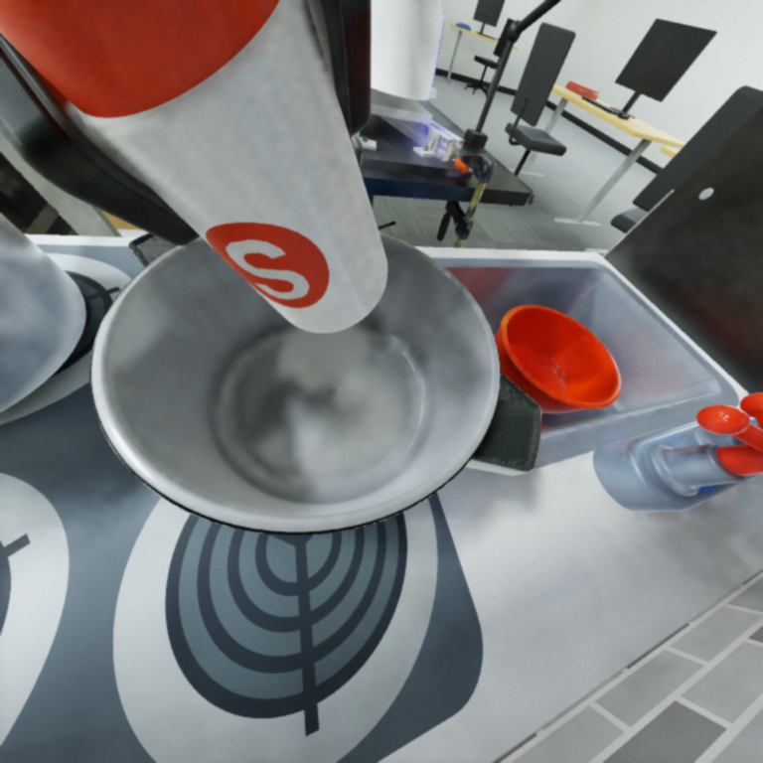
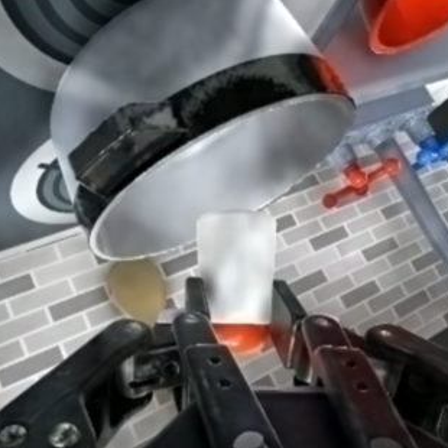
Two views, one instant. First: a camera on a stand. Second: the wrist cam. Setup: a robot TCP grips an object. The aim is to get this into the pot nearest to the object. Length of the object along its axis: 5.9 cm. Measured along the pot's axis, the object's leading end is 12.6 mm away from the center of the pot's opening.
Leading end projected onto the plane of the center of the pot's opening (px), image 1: (332, 313)
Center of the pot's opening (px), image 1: (331, 316)
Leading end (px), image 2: (235, 219)
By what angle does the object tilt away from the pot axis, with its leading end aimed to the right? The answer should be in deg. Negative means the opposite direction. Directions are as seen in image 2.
+27
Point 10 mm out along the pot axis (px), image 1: (331, 292)
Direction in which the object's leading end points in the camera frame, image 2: [0.03, -0.99, 0.11]
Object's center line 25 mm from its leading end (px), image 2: (235, 275)
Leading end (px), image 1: (332, 282)
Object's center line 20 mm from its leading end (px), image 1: (296, 223)
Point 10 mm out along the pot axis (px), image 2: (231, 215)
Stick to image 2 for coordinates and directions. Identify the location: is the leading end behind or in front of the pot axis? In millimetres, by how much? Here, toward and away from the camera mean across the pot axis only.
In front, 1.0 mm
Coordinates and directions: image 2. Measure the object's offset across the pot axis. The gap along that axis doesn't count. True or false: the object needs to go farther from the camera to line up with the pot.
True
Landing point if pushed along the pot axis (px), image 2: (223, 194)
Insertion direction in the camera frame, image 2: [-0.42, -0.89, 0.17]
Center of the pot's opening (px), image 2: (221, 196)
